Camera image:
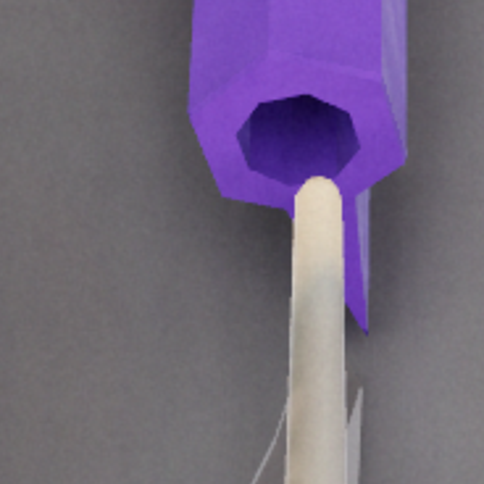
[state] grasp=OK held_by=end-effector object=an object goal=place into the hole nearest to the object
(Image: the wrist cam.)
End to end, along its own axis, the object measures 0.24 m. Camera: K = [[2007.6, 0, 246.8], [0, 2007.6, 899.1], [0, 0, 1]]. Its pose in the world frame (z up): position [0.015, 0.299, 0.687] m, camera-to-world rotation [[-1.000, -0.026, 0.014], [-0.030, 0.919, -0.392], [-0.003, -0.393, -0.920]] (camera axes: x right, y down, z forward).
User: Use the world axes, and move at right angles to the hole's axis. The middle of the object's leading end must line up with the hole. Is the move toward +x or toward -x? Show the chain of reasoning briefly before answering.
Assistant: Move to the right ≈ -1.5 mm, along [-1.00, 0.00, 0.01]
Move away from the viewer ≈ 2.0 mm, along [-0.01, 0.00, -1.00]
x: -1.5 × -1.0 + 2.0 × -0.01 = 1.5 mm
Final answer: +x
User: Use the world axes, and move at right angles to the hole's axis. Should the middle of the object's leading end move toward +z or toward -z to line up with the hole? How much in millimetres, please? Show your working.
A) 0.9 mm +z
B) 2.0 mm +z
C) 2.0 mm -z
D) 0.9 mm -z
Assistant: Move to the right ≈ -1.5 mm, along [-1.00, 0.00, 0.01]
Move away from the viewer ≈ 2.0 mm, along [-0.01, 0.00, -1.00]
z: -1.5 × 0.01 + 2.0 × -1.0 = -2.0 mm
Final answer: C
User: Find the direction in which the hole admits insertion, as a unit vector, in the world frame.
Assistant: [0.00, -1.00, 0.00]
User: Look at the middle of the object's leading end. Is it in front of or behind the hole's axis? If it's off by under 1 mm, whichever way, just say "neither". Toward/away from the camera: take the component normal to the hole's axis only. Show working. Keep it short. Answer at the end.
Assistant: Leading end at [318, 186], hole at [298, 141]
Gap along the axis ≈ 5.9 mm
Pushed straight in, it lands at [319, 120]
Its miss has a component of 21.4 px toward the viewer
Scale that way ≈ 10.68 px/mm
Offset = 21.4 / 10.68 = 2.0 mm
Final answer: In front
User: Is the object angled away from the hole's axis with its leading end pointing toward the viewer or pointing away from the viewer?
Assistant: Toward
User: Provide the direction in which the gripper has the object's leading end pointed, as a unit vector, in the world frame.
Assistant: [0.01, -1.00, 0.05]
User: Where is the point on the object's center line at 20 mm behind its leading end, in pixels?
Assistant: [316, 438]
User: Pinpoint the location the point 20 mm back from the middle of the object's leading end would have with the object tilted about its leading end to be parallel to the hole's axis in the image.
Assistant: [313, 429]
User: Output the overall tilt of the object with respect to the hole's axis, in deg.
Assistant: 3 degrees
